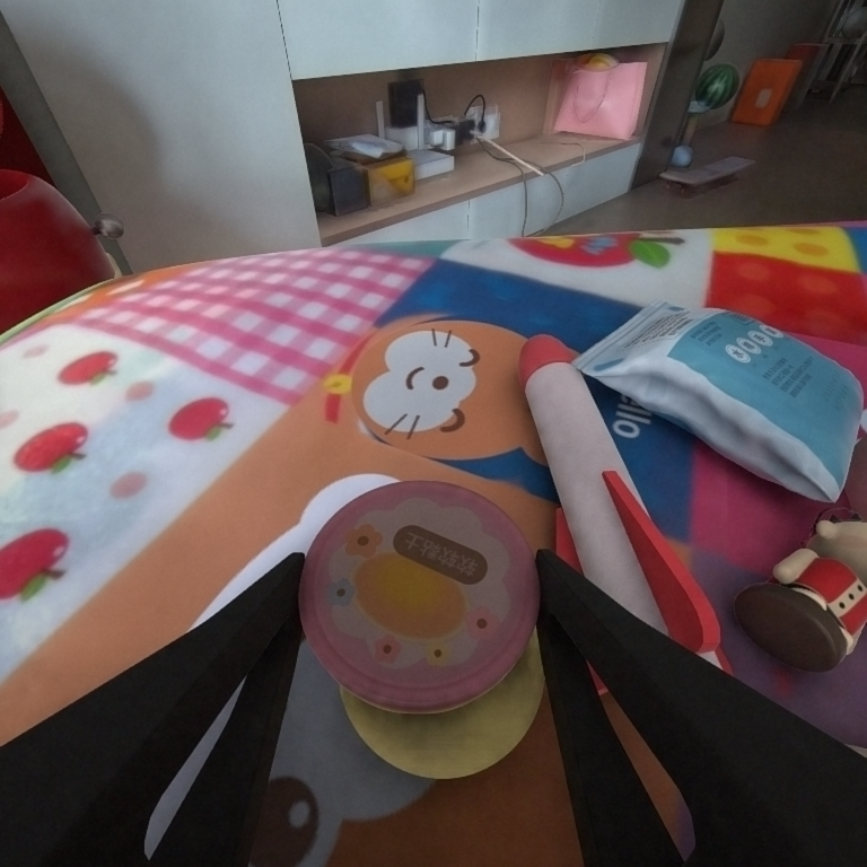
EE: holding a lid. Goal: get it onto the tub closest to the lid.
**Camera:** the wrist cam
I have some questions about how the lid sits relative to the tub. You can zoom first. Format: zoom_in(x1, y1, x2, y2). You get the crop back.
zoom_in(220, 340, 710, 830)
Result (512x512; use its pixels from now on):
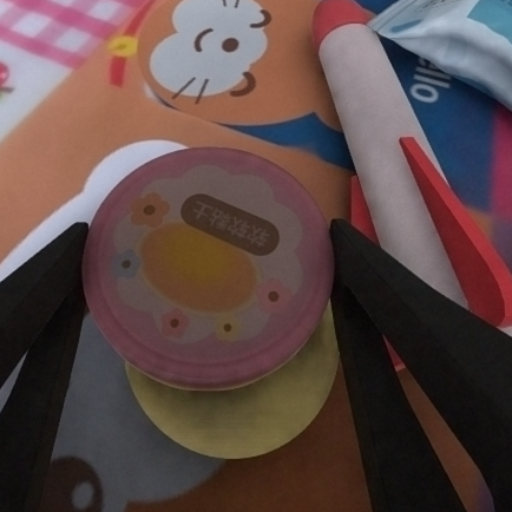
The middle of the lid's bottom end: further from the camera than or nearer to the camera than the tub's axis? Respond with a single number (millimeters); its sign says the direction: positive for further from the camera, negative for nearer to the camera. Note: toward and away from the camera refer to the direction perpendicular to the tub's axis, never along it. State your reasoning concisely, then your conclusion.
Leading end at [209, 257], tub at [230, 322]
Gap along the axis ≈ 9.8 mm
Pushed straight on, it lands at [209, 275]
Its miss has a component of 47.6 px further from the camera
Scale that way ≈ 4.06 px/mm
Offset = 47.6 / 4.06 = 11.7 mm
Answer: 11.7
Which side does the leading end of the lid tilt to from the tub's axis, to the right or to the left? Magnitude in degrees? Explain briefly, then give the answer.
Leading end at [209, 257]
10 mm back along its center line: [209, 237]
If it were straight, that would be at [208, 237]
The difference has a component of 0.3 px to the right
At about 4.36 px/mm, that's 0.3 / 4.36 = 0.1 mm
Its tail end leans asin(0.1 / 10) = 1° that way, so its leading end points to the left
Answer: left, 1 degree
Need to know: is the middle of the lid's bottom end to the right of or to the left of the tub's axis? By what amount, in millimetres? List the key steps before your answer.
Leading end at [209, 257], tub at [230, 322]
Gap along the axis ≈ 9.8 mm
Pushed straight on, it lands at [209, 275]
Its miss has a component of 20.9 px to the left
Scale that way ≈ 3.99 px/mm
Offset = 20.9 / 3.99 = 5.2 mm
Answer: left, 5.2 mm
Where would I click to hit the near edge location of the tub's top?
[232, 460]
